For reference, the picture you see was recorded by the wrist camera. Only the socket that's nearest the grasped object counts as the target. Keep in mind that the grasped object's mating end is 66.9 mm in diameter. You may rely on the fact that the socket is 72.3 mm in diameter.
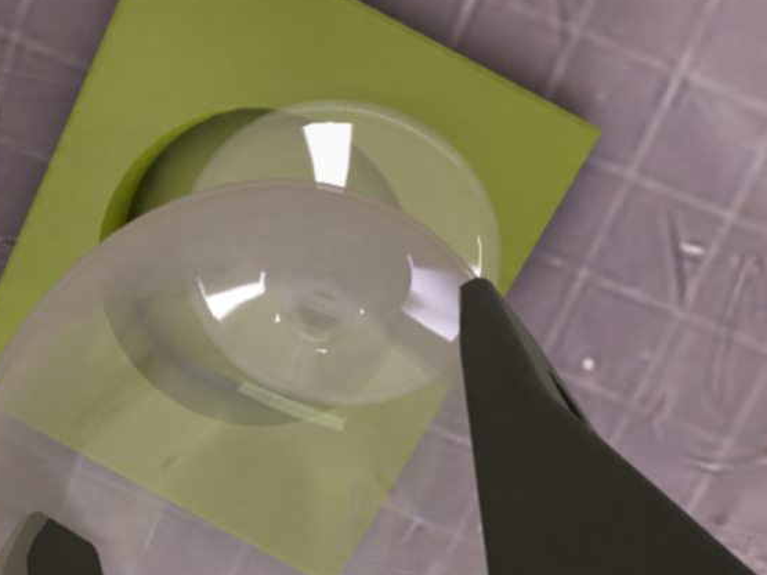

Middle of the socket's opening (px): (252, 273)
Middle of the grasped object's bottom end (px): (337, 261)
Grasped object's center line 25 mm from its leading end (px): (321, 306)
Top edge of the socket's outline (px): (251, 107)
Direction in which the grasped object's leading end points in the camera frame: [0.17, -0.45, 0.88]
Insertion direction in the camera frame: [0.15, -0.26, 0.95]
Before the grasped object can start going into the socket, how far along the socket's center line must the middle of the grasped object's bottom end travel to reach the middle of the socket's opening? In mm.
Can't tell exactly from nearly end-on: probably 0 to 22 mm. A look from the side would help.
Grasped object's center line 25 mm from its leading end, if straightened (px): (325, 281)
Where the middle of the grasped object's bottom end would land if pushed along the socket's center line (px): (343, 250)
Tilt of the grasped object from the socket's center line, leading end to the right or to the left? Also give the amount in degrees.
1.8 degrees right
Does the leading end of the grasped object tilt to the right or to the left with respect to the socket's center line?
Right
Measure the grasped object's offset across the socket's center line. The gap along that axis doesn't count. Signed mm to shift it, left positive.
20.4 mm
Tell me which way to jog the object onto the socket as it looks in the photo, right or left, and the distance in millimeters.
Left, 20.4 millimeters
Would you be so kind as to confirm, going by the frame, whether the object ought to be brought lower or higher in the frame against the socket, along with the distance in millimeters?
Lower, 5.6 mm
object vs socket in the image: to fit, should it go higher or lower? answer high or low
low
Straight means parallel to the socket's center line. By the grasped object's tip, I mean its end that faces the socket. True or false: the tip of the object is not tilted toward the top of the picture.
False
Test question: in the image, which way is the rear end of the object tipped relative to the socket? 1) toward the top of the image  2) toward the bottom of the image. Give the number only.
2
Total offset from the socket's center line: 21.2 mm
